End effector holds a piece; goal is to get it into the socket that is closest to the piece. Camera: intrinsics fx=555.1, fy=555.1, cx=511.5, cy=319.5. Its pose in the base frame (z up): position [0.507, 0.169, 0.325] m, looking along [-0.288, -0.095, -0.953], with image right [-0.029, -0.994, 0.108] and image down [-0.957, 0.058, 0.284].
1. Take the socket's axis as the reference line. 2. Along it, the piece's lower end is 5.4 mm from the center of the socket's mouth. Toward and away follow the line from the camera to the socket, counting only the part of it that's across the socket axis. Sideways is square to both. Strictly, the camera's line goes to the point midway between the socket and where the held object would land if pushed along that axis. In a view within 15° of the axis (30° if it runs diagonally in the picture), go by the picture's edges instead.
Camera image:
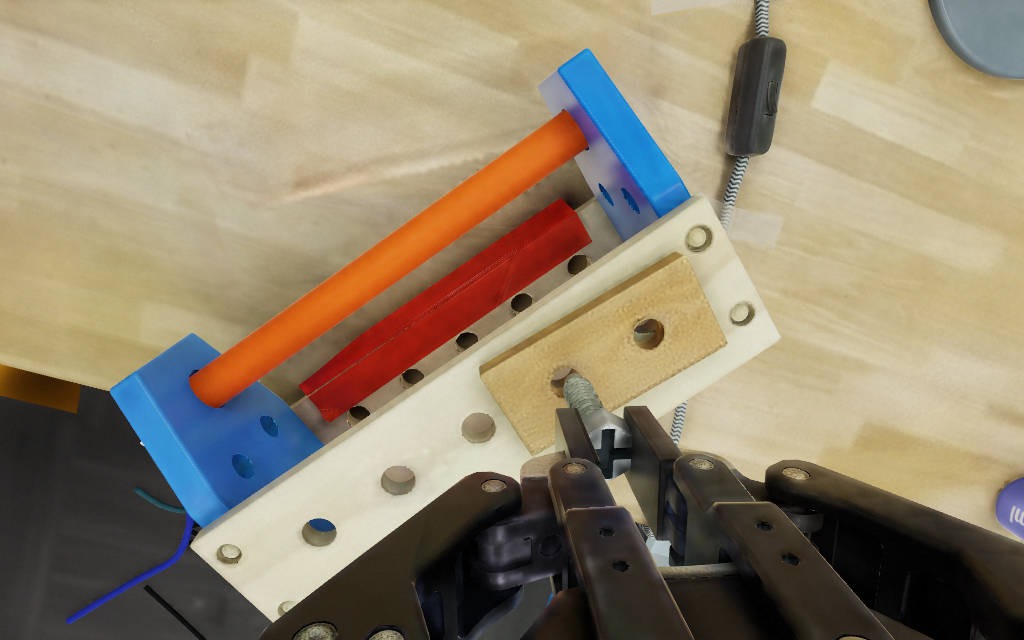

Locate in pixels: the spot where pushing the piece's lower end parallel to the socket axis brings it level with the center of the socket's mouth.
(570, 375)

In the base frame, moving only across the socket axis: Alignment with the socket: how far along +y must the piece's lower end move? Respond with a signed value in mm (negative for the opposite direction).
1.6

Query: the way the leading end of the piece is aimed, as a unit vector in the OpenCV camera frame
[-0.08, -0.30, 0.95]

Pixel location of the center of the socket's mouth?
(566, 383)

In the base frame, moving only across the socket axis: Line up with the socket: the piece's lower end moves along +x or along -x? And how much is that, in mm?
-x, 2.9 mm

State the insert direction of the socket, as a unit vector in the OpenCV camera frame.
[-0.11, -0.28, 0.95]

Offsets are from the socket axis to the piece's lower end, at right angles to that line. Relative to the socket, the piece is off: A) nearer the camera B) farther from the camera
A

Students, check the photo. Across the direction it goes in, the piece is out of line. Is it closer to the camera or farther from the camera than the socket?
Closer

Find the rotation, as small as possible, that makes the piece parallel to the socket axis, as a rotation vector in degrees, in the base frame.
[2, 1, 0]

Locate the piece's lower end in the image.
(573, 381)

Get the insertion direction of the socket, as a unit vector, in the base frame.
[0.00, 0.00, -1.00]

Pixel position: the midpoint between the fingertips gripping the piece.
(599, 438)

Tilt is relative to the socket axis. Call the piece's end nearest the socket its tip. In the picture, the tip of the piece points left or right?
right

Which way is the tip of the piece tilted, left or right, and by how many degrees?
Right, 2 degrees
